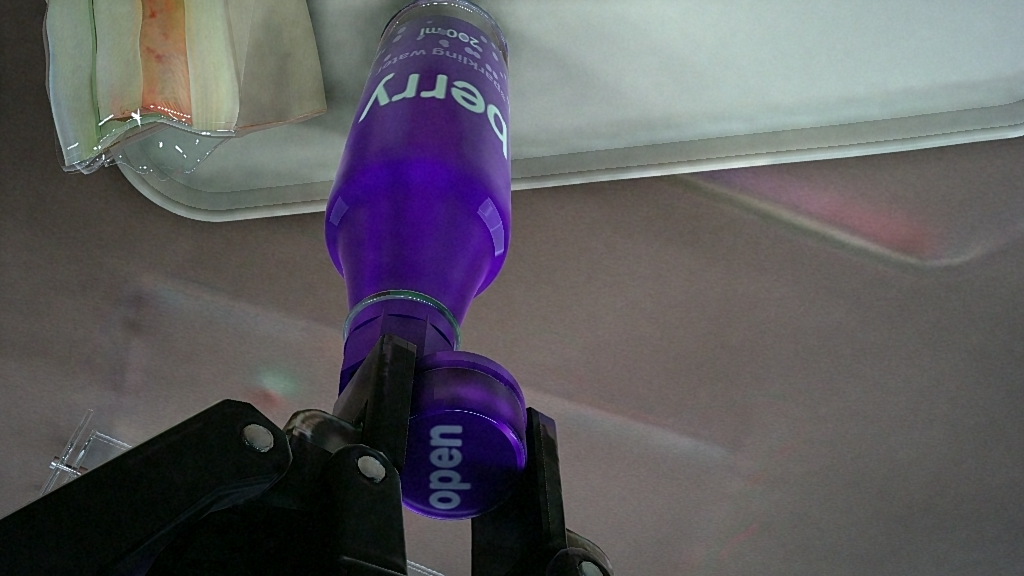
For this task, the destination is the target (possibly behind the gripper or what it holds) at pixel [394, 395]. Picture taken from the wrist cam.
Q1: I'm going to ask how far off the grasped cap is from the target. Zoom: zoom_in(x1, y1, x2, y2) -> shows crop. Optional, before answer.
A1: zoom_in(250, 126, 700, 576)
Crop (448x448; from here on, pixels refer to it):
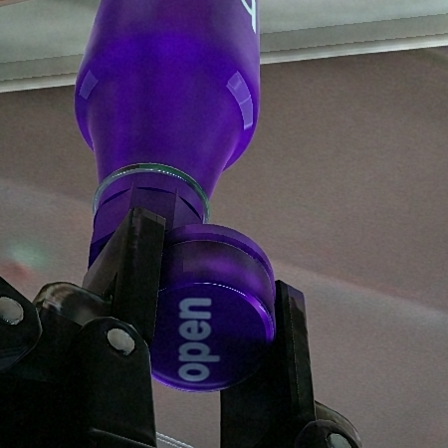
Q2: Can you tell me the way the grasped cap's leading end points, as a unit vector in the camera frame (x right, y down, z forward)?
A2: [-0.04, -0.46, 0.89]
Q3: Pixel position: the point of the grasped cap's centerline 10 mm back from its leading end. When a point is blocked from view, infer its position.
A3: [201, 315]
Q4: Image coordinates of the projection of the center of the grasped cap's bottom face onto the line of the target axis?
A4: [141, 281]
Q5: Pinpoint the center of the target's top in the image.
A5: [143, 268]
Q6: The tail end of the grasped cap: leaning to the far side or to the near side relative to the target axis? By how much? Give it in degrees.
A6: 9° to the near side
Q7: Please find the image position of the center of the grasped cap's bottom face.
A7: [203, 284]
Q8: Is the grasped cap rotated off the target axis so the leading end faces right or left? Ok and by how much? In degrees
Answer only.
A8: 1° left
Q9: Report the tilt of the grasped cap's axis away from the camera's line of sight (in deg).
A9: 36
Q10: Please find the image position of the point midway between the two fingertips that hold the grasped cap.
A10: [196, 284]
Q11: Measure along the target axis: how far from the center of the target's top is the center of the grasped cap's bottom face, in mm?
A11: 4 mm
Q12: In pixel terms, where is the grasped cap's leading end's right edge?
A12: [273, 291]
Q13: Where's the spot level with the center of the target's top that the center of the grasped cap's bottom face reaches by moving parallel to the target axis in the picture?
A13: [203, 272]
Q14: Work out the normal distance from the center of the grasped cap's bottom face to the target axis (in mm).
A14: 12
